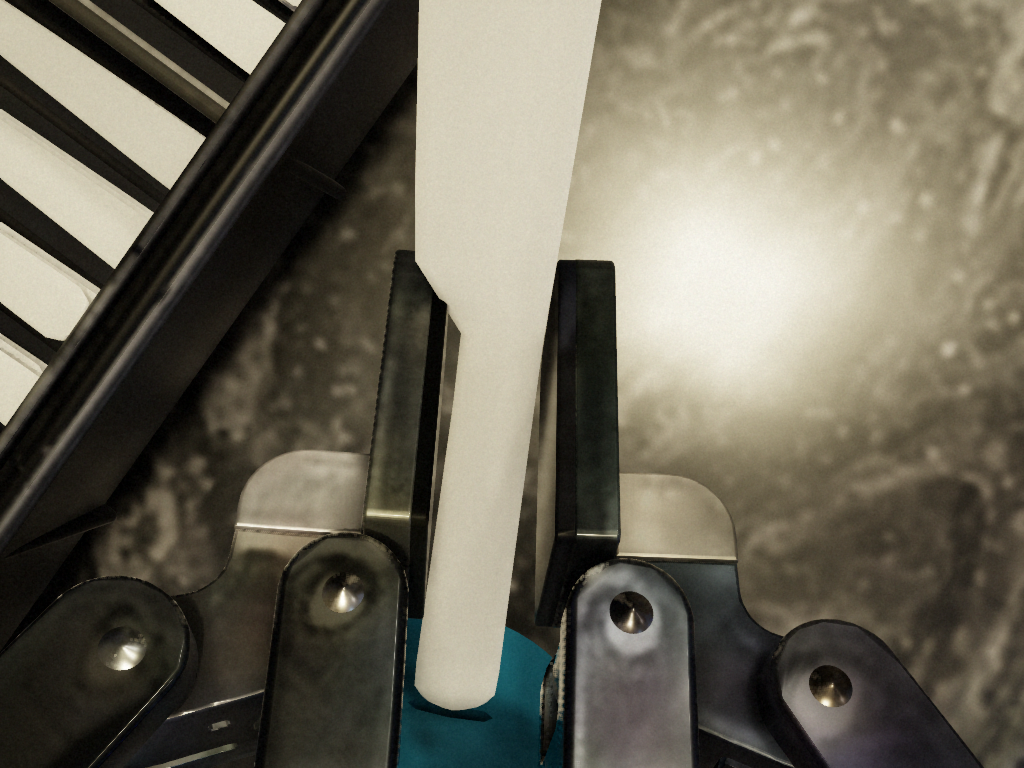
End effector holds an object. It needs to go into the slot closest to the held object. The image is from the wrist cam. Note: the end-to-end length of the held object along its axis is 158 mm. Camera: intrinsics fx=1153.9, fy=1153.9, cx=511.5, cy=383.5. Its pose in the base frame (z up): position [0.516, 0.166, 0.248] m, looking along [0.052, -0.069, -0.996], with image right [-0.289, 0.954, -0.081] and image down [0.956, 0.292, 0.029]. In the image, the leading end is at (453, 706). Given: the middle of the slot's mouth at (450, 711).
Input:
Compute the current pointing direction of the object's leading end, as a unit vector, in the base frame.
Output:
[0.75, 0.08, -0.66]
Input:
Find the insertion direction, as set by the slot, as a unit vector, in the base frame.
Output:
[0.89, 0.00, -0.46]
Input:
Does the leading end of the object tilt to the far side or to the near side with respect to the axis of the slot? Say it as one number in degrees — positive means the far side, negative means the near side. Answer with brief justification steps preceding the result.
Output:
Leading end at (453, 706)
50 mm back along its center line: (472, 502)
If it were straight, that would be at (524, 450)
The difference has a component of 52.6 px to the near side
At about 4.3 px/mm, that's 52.6 / 4.3 = 12.2 mm
Its back end leans asin(12.2 / 50) = 14° that way, so its leading end points to the far side
Answer: +14
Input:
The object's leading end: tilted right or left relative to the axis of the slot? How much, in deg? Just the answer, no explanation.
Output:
5 degrees right
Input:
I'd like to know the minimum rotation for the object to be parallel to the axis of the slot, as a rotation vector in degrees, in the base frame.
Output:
[-2, -14, -4]
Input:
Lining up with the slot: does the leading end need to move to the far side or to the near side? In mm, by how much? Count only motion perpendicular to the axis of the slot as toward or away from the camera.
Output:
0.2 mm to the near side
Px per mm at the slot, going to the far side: 4.7
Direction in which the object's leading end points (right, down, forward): [-0.08, 0.72, 0.69]
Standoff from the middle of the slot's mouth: 1.0 mm
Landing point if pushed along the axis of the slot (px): (452, 710)
